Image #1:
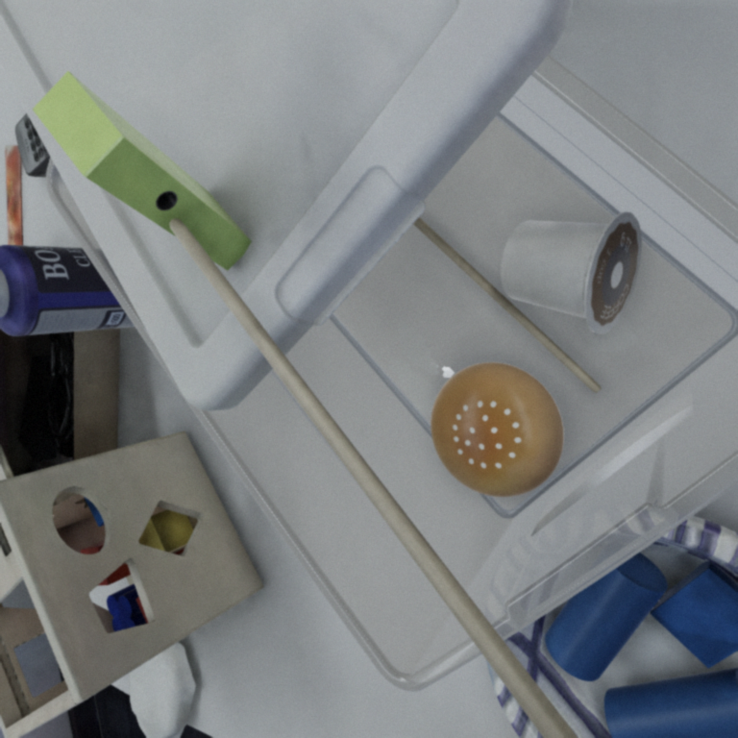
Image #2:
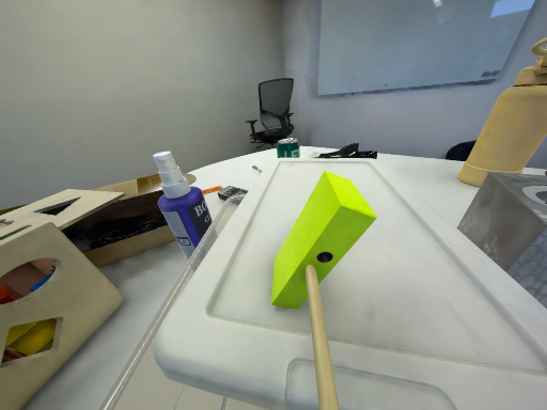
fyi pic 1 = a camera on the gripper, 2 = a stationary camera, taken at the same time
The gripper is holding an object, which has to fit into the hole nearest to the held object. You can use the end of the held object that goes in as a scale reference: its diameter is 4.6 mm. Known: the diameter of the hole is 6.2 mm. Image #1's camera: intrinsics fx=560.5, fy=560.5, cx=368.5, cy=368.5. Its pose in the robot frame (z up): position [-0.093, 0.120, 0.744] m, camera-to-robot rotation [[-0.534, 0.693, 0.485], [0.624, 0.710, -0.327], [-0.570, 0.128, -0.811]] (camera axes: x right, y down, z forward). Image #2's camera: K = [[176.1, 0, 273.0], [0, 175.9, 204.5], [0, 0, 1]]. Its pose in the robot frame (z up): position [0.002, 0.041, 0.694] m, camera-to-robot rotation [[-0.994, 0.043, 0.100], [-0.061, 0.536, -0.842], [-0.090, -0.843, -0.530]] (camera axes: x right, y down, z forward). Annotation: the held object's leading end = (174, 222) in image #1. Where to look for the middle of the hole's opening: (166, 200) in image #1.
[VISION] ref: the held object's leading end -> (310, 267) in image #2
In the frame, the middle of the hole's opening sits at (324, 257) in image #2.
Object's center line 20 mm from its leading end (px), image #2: (316, 313)
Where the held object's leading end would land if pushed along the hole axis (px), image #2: (309, 264)
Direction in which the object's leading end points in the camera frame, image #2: [0.07, -0.50, 0.86]
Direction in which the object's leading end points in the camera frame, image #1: [-0.59, -0.72, 0.36]

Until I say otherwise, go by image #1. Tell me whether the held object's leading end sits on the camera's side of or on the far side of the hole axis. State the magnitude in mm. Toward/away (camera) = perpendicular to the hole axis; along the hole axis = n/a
7.5 mm to the far side

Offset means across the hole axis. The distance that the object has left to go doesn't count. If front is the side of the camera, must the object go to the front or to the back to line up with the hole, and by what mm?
To the front, 7.5 mm.
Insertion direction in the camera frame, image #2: [0.06, -0.54, 0.84]
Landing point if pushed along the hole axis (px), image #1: (171, 219)

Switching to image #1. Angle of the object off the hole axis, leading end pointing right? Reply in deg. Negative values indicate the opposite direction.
+2

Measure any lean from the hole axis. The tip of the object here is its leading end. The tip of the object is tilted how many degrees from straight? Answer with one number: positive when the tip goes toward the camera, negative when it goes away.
-2°

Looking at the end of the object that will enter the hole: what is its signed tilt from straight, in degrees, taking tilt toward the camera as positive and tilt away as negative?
-2°
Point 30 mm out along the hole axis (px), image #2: (343, 337)
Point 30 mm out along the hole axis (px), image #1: (218, 263)
